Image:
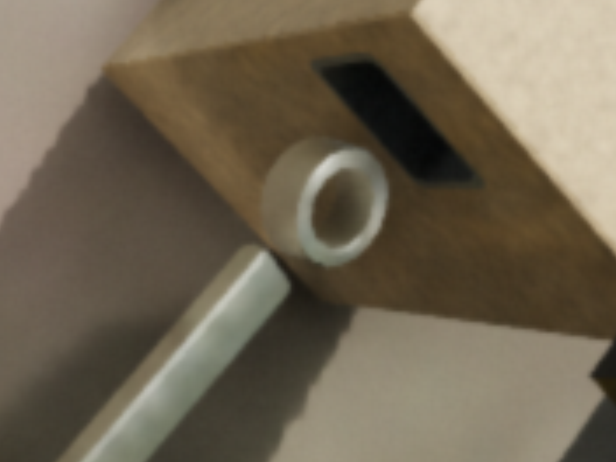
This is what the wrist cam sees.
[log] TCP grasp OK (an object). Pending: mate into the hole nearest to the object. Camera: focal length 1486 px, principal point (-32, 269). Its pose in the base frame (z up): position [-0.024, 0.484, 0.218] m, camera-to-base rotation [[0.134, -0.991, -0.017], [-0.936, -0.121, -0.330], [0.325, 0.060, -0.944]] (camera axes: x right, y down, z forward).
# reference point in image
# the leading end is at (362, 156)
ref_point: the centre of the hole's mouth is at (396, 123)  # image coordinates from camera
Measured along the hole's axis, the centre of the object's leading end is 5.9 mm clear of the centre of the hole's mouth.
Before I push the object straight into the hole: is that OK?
Not yet. Turn the object 18° anticlockwise, as seen from its back end. Then slide it straight in.
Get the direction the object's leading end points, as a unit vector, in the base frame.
[0.81, -0.58, 0.02]
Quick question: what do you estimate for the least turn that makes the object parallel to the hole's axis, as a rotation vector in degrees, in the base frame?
[1, 1, 1]
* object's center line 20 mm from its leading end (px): (258, 278)
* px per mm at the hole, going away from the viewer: 3.5
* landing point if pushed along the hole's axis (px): (391, 121)
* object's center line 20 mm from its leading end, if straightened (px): (261, 279)
